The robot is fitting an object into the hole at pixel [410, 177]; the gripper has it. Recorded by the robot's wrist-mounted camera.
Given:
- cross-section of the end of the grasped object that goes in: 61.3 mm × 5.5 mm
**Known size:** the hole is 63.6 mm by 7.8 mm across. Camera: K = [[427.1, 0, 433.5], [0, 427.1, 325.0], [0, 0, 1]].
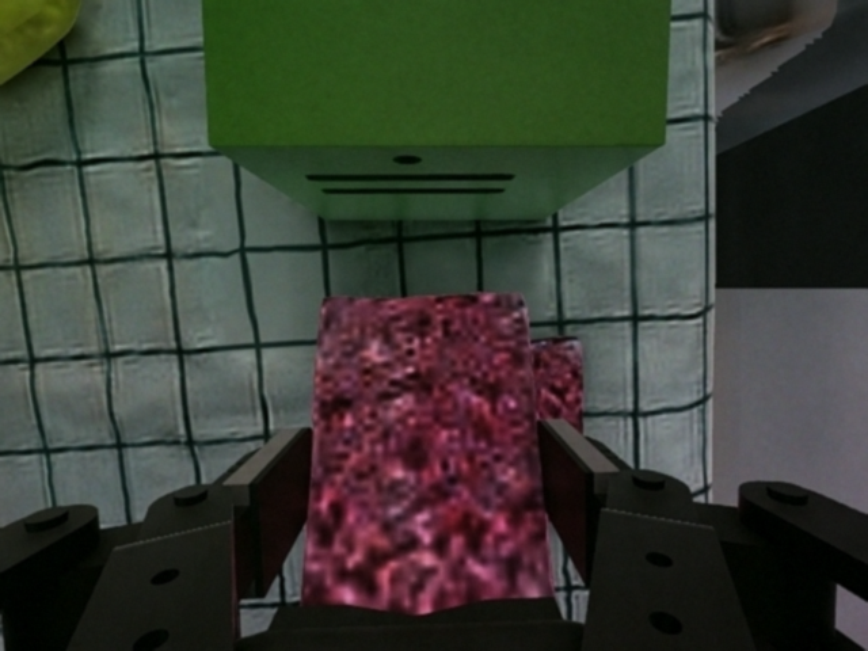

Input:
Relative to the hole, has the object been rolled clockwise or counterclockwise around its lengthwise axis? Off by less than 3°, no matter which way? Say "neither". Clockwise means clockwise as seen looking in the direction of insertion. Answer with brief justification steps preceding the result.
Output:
Across its leading end, its midline runs from x=322, y=297 to x=521, y=293
Matched to the hole, that would run from x=322, y=297 to x=521, y=293
So it's rolled about 0°
Final answer: neither
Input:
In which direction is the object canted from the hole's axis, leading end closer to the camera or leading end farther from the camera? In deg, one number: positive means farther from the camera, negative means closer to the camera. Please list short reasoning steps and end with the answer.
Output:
If it were straight, the object would be seen about 91° from end-on
It's seen about 68° from end-on
Its rear end leans 91 - 68 = 23° closer to the camera, so its leading end points farther from the camera
Final answer: 23
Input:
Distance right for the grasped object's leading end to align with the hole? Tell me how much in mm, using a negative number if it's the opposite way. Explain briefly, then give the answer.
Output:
Leading end at x=422, y=295, hole at x=410, y=177
Gap along the axis ≈ 35.7 mm
Pushed straight in, it lands at x=421, y=172
Its miss has a component of 10.7 px right
Scale that way ≈ 3.35 px/mm
Offset = 10.7 / 3.35 = 3.2 mm
Final answer: -3.2
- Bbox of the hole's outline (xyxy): [305, 174, 515, 181]
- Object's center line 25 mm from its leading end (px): x=423, y=377
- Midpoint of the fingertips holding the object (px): x=425, y=462
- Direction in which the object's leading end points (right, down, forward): [-0.02, -0.95, 0.30]
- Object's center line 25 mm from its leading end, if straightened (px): x=422, y=377
